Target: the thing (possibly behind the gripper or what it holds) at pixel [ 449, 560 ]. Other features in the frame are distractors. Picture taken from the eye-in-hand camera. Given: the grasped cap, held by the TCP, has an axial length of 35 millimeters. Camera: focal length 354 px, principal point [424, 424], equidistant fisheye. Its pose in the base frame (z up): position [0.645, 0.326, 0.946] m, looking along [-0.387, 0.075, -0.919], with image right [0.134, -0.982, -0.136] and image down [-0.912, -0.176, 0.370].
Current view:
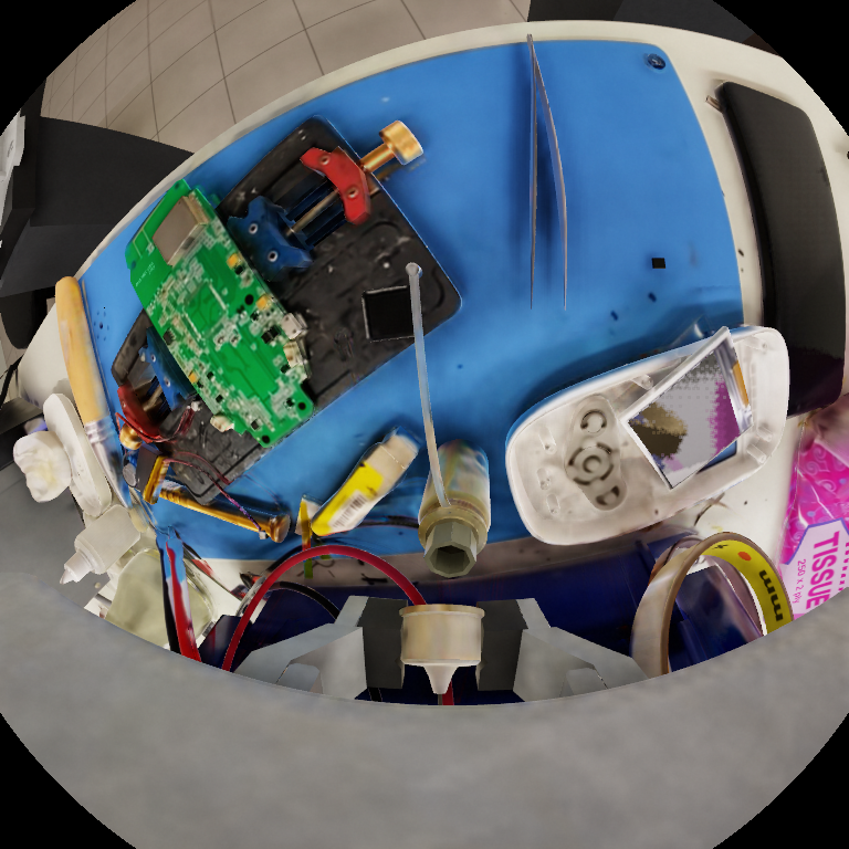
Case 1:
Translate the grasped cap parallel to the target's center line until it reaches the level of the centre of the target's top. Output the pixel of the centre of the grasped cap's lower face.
[448, 565]
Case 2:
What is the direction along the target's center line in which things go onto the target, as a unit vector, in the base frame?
[0.00, 0.00, -1.00]
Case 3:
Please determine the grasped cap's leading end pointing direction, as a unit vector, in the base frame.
[0.43, 0.14, -0.89]
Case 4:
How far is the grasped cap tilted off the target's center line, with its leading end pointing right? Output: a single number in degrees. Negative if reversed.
-6
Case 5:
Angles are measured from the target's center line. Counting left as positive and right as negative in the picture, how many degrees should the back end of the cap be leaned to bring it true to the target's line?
6°
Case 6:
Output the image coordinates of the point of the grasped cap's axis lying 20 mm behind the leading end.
[439, 696]
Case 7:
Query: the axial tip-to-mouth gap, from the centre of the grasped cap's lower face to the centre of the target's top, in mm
17 mm
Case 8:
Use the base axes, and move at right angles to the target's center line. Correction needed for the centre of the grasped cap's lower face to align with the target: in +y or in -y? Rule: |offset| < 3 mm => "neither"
neither
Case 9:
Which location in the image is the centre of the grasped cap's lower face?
[441, 613]
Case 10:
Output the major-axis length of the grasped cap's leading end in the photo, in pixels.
85 px
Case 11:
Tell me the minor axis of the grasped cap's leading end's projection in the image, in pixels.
16 px
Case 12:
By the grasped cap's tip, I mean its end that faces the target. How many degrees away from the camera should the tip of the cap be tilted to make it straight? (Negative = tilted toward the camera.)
26°
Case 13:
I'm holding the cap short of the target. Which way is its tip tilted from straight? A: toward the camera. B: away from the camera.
A
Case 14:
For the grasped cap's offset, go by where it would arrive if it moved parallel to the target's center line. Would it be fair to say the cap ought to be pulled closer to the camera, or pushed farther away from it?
pulled
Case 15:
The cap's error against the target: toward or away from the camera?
Away
